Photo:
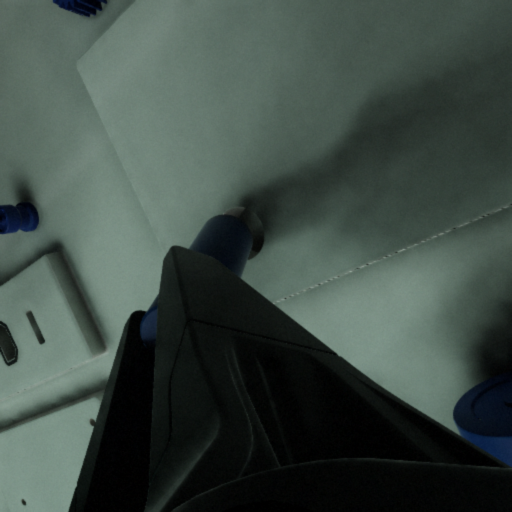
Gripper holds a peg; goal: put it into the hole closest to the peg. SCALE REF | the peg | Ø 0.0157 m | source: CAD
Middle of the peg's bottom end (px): (226, 238)
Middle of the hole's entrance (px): (239, 234)
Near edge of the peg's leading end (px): (250, 229)
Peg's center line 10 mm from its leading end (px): (219, 253)
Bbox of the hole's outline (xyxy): [217, 207, 264, 260]
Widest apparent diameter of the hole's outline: 54 px
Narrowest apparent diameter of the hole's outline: 46 px
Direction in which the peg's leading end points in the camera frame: [0.14, -0.43, 0.89]
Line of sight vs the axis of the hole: 30 degrees
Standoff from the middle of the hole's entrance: 8.0 mm
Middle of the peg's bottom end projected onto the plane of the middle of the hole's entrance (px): (239, 234)
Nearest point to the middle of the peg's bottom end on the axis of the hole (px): (226, 238)

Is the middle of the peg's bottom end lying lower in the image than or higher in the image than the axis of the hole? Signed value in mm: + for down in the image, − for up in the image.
0.2

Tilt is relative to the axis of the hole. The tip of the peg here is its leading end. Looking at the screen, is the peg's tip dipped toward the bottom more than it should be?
No

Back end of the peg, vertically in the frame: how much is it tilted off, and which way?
19°, down

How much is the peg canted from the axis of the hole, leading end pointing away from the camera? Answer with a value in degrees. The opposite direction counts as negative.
13

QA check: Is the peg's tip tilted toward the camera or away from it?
The tip is tilted 13° away from the camera.
